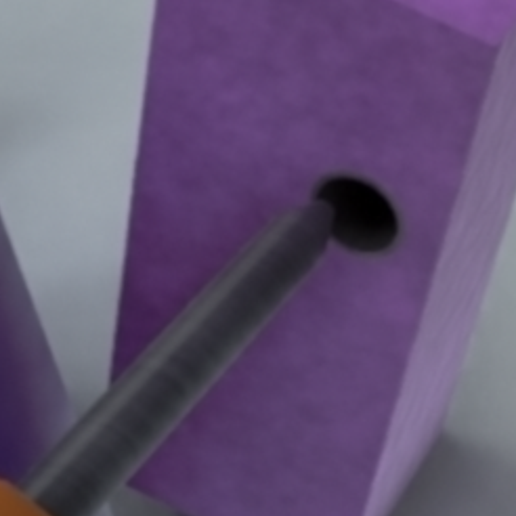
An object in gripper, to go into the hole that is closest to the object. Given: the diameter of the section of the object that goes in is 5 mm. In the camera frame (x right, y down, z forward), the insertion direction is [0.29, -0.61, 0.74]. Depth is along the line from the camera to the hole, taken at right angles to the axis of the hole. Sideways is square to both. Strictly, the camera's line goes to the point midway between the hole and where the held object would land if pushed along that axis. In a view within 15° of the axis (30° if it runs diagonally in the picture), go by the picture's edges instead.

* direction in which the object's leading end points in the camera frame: [0.29, -0.57, 0.77]
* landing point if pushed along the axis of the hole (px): (345, 184)
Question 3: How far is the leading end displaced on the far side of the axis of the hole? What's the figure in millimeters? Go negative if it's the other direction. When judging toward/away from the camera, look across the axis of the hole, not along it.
-2.0
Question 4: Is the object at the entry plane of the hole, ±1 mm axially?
no
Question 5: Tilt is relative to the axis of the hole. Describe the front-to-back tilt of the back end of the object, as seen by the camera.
Leaning toward the camera
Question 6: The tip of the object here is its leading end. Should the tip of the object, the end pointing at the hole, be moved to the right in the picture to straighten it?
No
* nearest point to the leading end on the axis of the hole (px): (337, 239)
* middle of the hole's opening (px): (356, 215)
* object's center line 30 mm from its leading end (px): (128, 422)
